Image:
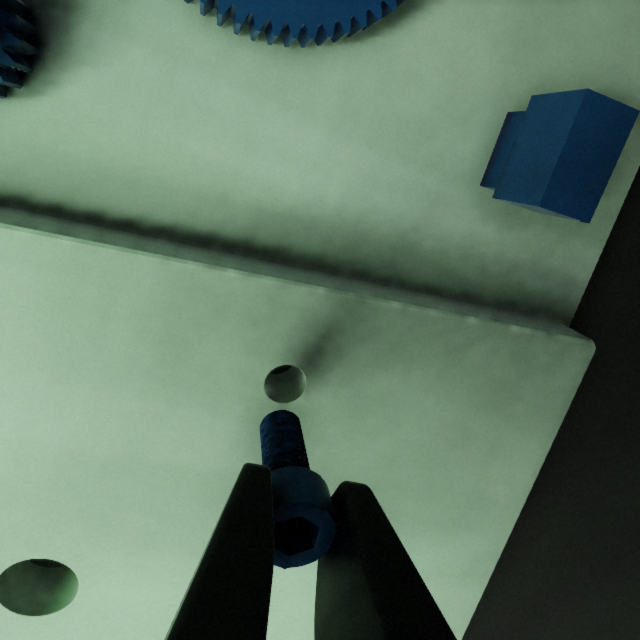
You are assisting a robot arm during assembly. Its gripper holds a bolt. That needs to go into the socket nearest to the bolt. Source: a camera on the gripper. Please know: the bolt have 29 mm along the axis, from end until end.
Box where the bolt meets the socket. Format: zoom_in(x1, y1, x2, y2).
zoom_in(160, 320, 380, 540)
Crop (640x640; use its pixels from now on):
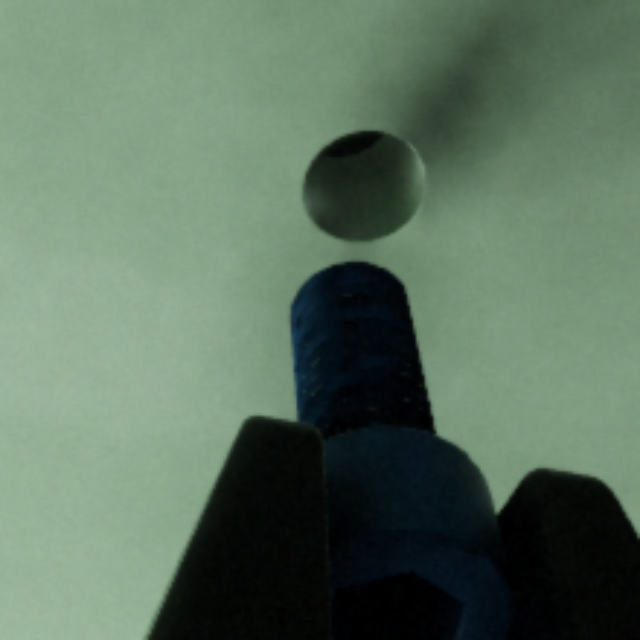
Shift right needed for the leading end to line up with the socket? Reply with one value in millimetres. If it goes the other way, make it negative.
3.4
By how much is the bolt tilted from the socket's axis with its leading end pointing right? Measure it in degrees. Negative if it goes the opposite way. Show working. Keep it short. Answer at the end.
Leading end at (349,307)
20 mm back along its center line: (375,512)
If it were straight, that would be at (398,504)
The difference has a component of 24.8 px left
At about 18.25 px/mm, that's 24.8 / 18.25 = 1.4 mm
Its back end leans asin(1.4 / 20) = 4° that way, so its leading end points right
Answer: 4
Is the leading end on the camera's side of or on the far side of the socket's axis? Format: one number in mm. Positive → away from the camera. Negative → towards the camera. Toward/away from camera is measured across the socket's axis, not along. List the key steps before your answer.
Leading end at (349,307), socket at (365,187)
Gap along the axis ≈ 9.8 mm
Pushed straight in, it lands at (330,235)
Its miss has a component of 36.1 px away from the camera
Scale that way ≈ 11.72 px/mm
Offset = 36.1 / 11.72 = 3.1 mm
Answer: 3.1
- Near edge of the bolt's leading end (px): (334,257)
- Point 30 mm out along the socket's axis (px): (446,444)
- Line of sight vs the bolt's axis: 34°
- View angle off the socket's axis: 29°
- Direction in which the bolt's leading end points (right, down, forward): [-0.15, -0.37, 0.92]
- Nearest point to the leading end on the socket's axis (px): (387,255)
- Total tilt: 4°
